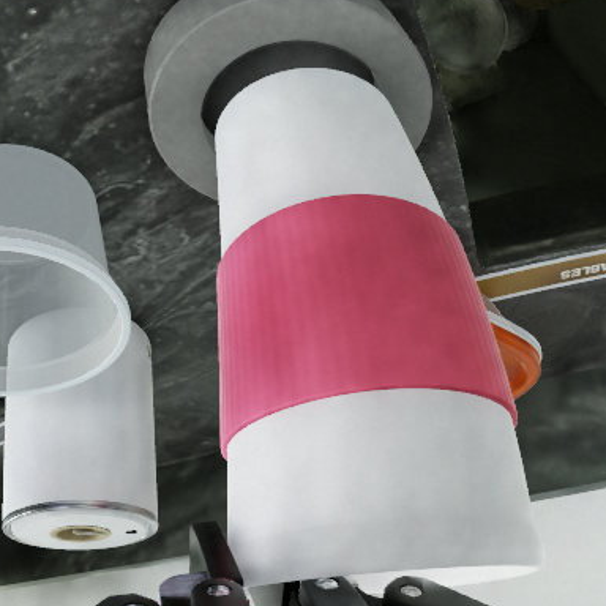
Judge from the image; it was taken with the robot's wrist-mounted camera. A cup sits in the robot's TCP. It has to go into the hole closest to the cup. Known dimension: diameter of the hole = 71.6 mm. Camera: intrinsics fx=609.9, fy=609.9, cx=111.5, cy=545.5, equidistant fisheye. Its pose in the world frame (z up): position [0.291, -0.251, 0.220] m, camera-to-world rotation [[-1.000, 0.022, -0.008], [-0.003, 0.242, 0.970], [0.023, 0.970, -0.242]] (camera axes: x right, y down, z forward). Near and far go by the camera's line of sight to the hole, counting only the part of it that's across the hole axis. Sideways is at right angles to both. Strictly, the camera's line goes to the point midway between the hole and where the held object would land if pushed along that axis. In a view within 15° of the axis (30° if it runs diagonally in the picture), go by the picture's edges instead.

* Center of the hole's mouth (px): [295, 117]
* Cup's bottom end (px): [306, 135]
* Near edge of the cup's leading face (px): [281, 70]
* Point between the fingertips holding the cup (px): [231, 551]
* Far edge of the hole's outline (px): [317, 178]
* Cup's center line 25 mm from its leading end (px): [320, 183]
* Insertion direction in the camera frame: [-0.02, -0.97, 0.24]
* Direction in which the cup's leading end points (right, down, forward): [-0.02, -0.99, 0.15]
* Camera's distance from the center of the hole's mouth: 25.2 cm
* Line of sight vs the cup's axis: 45°
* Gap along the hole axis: 13 mm
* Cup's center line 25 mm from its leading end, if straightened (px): [322, 178]
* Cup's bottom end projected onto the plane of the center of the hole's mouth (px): [299, 115]
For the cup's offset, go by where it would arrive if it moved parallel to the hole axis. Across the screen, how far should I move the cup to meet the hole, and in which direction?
2 mm to the left
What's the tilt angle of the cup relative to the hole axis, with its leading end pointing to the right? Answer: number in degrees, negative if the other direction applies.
3
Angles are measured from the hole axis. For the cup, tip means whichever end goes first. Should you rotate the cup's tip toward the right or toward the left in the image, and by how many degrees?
Toward the left, 3°
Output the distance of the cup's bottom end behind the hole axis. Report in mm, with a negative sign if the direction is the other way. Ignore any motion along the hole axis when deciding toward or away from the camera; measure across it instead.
0
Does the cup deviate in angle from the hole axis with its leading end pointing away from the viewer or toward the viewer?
Toward
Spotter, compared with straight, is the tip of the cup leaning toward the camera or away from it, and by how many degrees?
Toward the camera, 5°
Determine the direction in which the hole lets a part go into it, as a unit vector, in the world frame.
[0.00, 0.00, -1.00]
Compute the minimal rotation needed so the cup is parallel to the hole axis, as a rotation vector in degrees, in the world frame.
[6, 0, 0]
